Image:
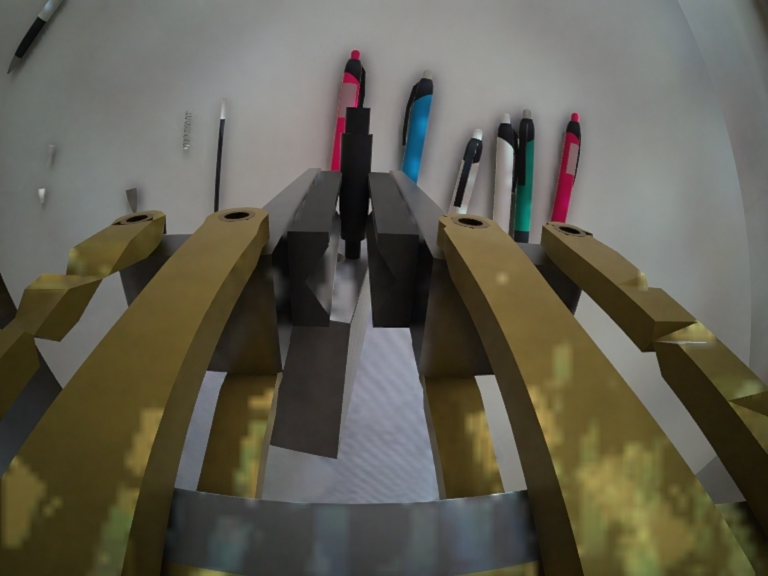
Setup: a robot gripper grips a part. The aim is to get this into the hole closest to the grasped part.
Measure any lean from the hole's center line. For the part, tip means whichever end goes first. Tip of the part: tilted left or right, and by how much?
Right by 4.7°

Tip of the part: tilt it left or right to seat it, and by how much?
Left by 4.7°

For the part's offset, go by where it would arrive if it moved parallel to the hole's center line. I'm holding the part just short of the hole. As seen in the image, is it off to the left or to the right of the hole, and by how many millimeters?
To the right, 9.0 mm

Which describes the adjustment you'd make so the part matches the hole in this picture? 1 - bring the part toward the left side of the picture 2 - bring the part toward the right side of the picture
1

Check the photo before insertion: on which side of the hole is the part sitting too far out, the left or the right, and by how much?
The right, 9.0 mm
